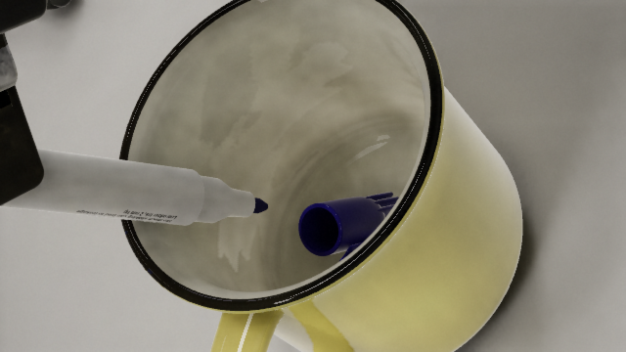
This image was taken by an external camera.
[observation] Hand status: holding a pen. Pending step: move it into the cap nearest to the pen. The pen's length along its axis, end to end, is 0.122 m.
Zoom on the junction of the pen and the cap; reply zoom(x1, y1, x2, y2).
zoom(160, 100, 390, 330)
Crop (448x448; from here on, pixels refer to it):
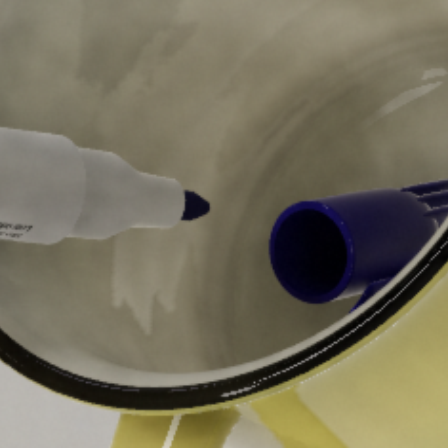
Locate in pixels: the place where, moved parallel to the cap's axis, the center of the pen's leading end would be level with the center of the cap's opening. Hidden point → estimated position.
(261, 198)
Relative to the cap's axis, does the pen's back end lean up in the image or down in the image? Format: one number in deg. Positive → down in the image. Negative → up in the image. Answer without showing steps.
-13.4
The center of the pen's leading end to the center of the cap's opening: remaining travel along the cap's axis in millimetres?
13.3 mm
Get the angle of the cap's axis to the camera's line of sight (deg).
35.6
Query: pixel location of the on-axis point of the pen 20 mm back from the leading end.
(100, 195)
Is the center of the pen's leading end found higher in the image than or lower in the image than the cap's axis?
higher
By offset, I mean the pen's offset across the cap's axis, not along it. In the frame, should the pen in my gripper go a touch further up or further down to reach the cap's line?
down
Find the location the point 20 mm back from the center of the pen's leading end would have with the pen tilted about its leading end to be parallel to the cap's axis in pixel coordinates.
(120, 224)
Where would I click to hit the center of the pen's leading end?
(208, 208)
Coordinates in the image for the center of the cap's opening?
(310, 252)
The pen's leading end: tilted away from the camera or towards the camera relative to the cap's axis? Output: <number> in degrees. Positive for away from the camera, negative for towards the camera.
-9.5
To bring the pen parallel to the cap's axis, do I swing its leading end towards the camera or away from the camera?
away
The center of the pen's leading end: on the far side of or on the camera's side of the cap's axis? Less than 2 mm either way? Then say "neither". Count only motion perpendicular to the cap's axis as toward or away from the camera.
far side
